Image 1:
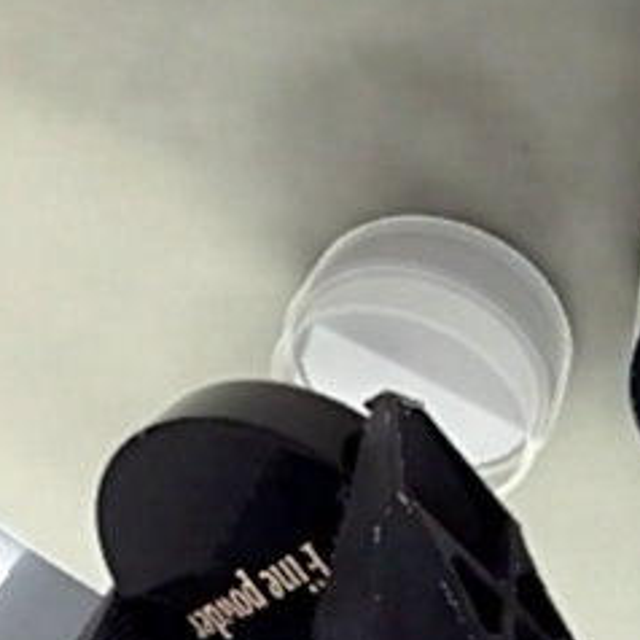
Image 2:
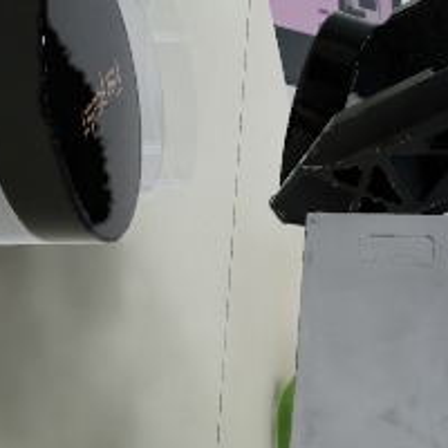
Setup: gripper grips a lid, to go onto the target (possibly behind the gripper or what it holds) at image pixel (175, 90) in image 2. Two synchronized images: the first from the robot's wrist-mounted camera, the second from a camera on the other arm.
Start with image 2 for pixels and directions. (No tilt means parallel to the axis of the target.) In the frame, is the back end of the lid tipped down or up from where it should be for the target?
down
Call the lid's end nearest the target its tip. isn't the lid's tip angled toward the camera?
no
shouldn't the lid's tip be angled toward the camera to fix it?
yes
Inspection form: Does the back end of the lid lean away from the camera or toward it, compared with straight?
The back end leans 6° toward the camera.
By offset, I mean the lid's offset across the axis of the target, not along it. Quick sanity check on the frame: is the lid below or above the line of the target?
Below
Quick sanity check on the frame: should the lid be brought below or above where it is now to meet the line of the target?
Above
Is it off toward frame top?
No
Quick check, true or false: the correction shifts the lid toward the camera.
True
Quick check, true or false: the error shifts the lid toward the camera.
False
